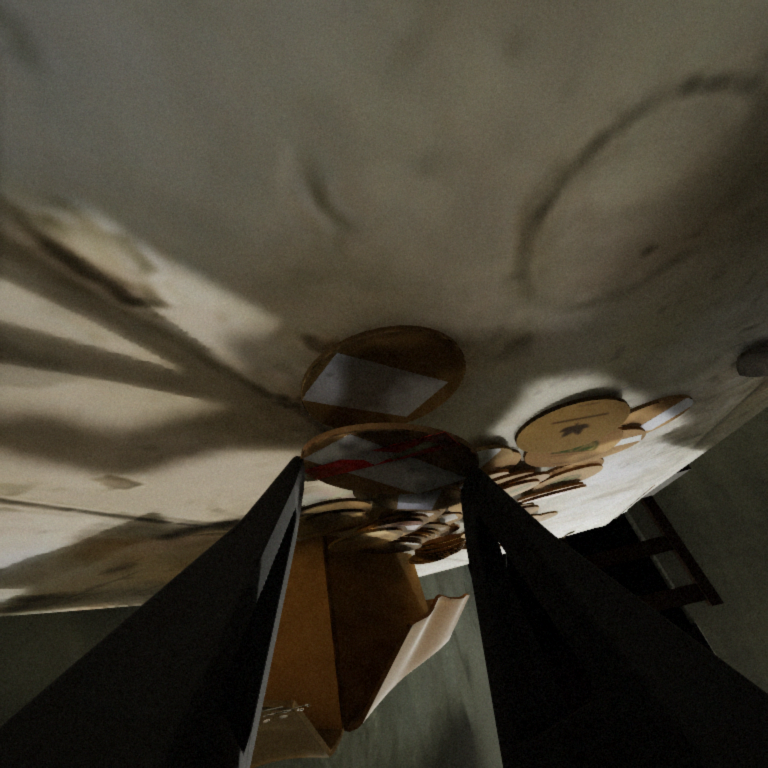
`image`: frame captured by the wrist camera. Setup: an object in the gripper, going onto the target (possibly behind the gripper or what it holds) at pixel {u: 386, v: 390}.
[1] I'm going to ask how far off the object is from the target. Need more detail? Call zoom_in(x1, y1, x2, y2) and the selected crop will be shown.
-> zoom_in(210, 210, 510, 510)
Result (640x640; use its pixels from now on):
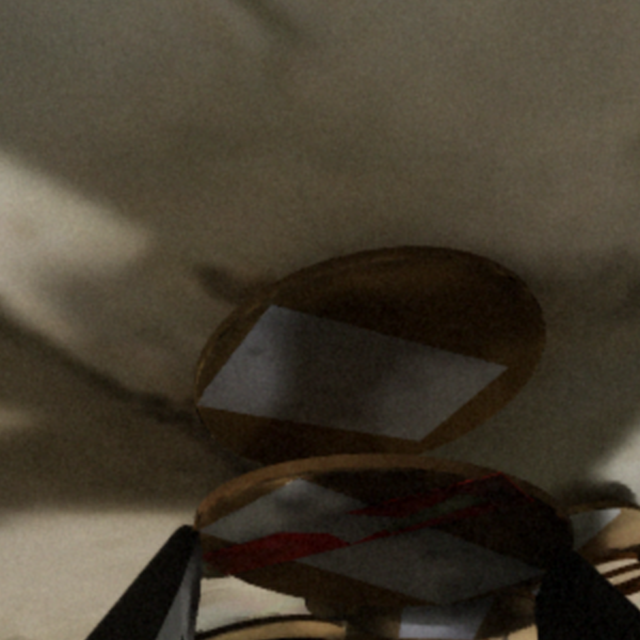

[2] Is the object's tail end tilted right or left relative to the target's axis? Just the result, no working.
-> left

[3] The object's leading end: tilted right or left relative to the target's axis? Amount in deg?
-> right, 13°

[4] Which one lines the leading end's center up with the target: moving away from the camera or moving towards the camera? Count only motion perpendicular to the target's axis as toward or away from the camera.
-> towards

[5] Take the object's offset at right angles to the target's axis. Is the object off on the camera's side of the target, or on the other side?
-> the other side

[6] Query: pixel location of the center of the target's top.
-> [375, 385]

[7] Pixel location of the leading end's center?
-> [382, 540]

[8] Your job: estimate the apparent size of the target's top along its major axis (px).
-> 359 px

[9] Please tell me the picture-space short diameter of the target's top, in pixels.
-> 202 px

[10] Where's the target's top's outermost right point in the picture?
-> [547, 343]

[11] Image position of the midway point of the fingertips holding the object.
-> [377, 565]

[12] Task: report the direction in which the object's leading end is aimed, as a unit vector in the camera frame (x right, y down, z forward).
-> [0.03, -0.82, 0.56]

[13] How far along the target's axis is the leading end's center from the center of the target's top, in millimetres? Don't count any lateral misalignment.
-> 21.5 mm

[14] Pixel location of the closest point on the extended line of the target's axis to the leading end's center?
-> [407, 509]

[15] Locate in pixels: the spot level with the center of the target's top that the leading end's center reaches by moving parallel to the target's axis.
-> [354, 421]
